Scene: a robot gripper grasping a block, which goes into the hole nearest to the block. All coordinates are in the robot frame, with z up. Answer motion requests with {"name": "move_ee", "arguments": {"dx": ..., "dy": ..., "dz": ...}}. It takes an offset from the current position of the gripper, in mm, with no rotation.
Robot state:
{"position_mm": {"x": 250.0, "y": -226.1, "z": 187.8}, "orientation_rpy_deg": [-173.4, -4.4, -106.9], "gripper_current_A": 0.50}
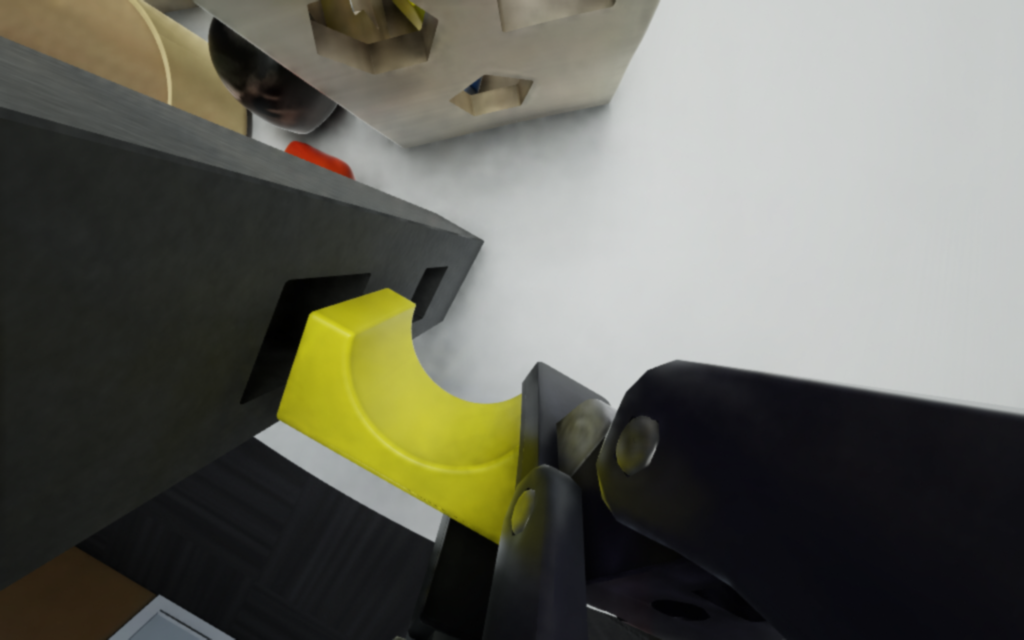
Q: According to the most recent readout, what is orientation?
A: [-173.4, -4.4, -106.9]
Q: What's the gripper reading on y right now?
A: -226.1
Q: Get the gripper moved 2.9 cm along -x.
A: {"name": "move_ee", "arguments": {"dx": -29.0, "dy": 0.0, "dz": 0.0}}
